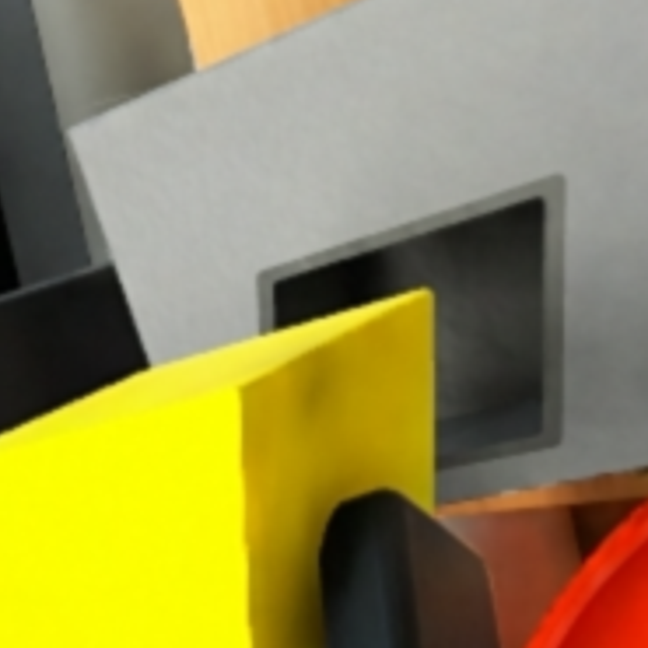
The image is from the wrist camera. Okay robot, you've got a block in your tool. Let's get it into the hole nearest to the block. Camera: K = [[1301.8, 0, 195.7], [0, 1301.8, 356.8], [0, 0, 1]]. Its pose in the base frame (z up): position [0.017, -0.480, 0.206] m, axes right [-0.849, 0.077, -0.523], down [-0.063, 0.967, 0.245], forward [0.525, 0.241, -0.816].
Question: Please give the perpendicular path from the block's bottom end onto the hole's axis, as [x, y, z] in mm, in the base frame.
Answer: [-0.8, -3.6, 0.0]
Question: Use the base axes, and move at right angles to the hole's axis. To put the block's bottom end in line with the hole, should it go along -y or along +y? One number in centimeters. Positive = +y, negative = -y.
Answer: -0.4
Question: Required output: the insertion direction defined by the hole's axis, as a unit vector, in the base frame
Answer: [0.00, 0.00, -1.00]
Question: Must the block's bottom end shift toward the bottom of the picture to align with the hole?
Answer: no
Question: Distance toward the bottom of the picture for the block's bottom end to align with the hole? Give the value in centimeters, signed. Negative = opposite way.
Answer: -0.4
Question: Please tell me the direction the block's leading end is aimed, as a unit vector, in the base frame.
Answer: [0.00, 0.00, -1.00]
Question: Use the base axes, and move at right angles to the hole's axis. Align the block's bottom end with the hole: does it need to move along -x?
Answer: yes
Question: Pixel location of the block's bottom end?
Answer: [282, 454]
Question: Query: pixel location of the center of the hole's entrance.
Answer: [401, 354]
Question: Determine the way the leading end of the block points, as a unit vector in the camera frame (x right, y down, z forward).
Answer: [0.52, -0.24, 0.82]
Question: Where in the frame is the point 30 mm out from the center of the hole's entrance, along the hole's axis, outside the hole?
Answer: [298, 418]
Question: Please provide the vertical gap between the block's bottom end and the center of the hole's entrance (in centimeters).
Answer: 3.3 cm
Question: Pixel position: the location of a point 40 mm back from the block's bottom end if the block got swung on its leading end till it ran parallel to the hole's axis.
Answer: [71, 592]
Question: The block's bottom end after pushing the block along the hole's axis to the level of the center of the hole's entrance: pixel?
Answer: [397, 380]
